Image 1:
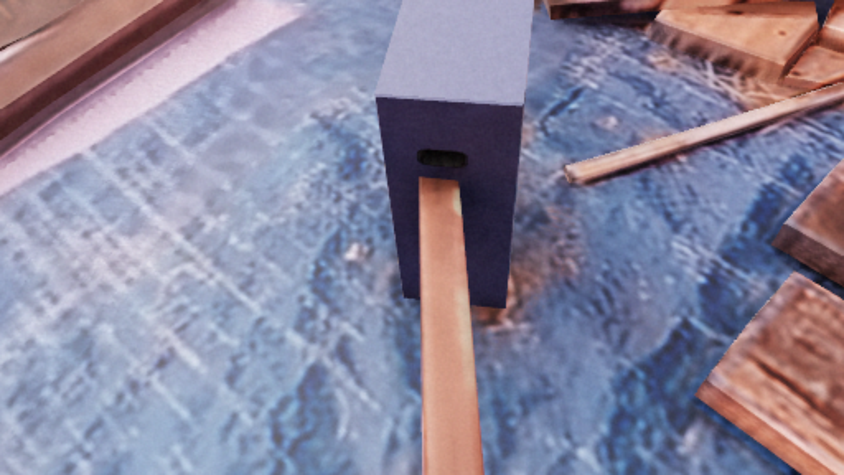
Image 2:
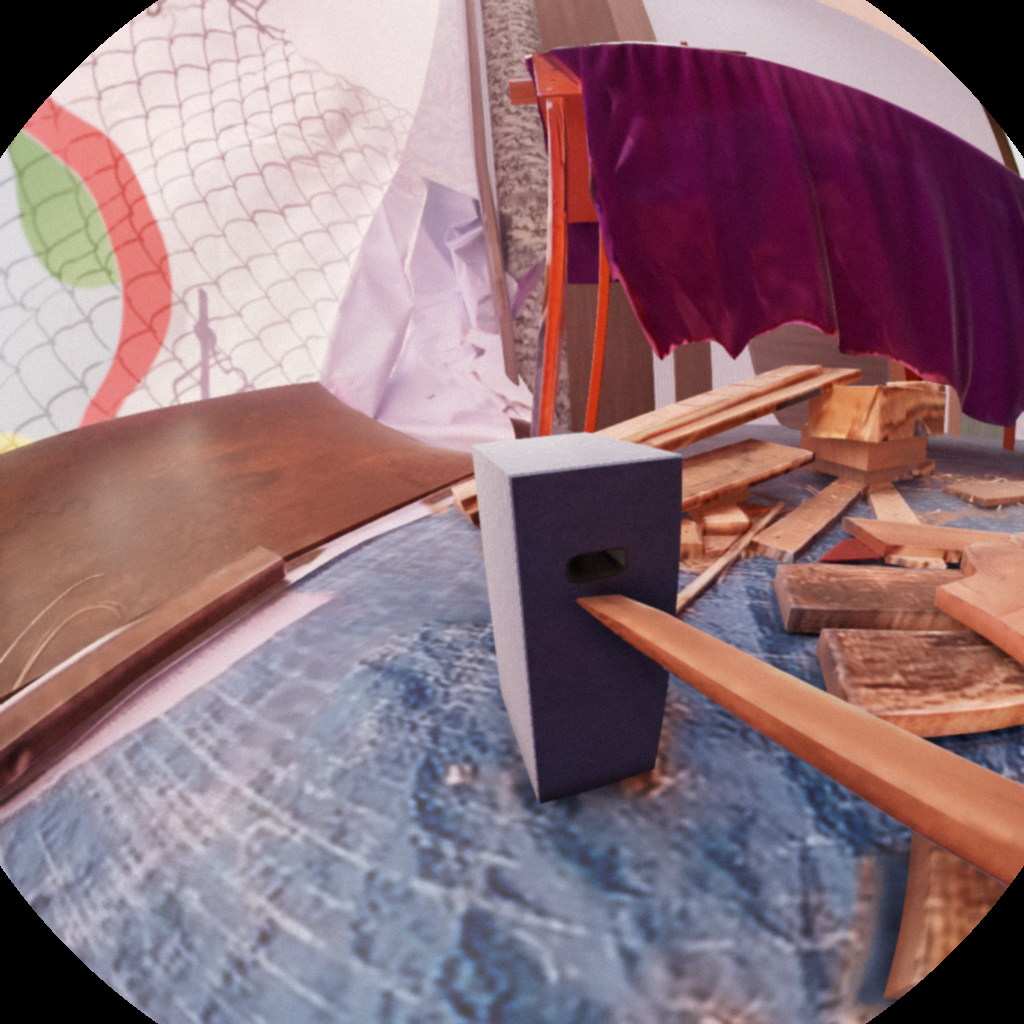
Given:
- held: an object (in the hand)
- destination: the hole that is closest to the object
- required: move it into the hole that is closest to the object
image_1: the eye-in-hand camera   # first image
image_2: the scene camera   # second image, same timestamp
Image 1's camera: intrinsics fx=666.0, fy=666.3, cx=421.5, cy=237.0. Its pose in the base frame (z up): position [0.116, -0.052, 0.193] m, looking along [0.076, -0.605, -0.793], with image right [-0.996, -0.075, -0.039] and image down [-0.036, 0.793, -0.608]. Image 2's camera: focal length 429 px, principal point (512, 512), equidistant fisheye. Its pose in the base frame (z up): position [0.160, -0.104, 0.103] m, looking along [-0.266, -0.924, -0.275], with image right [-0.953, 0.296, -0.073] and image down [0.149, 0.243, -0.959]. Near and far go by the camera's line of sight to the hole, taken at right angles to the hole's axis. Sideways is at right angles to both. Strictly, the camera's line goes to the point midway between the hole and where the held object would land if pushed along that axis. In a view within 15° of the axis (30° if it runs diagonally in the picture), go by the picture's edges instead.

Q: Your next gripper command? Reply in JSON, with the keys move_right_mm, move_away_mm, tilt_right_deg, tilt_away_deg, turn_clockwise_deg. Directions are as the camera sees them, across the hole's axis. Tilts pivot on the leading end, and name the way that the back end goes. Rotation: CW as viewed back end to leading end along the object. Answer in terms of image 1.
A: {"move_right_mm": -0.2, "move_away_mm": -6.0, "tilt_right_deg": -9, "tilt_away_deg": 5, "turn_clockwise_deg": -12}
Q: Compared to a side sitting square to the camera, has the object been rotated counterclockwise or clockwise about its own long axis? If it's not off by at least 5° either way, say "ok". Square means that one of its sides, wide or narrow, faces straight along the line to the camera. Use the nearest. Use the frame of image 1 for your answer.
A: Clockwise
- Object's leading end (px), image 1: (438, 179)
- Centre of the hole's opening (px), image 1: (441, 158)
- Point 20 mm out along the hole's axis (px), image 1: (430, 218)
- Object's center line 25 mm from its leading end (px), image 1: (441, 253)
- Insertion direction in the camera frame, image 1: [0.16, -0.79, 0.60]
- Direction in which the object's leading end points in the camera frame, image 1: [-0.01, -0.76, 0.65]
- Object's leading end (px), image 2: (598, 597)
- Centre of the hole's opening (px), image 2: (597, 565)
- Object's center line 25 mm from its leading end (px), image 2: (687, 652)
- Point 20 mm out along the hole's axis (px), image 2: (648, 612)
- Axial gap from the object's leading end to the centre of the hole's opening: 2.0 mm
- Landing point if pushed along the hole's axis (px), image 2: (594, 593)
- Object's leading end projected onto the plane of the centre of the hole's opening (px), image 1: (439, 174)
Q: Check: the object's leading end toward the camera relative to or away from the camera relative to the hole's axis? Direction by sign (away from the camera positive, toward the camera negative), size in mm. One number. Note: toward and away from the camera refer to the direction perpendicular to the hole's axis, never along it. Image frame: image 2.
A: 4.2
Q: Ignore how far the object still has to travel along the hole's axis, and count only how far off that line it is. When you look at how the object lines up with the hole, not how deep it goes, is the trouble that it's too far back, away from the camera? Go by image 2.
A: Yes
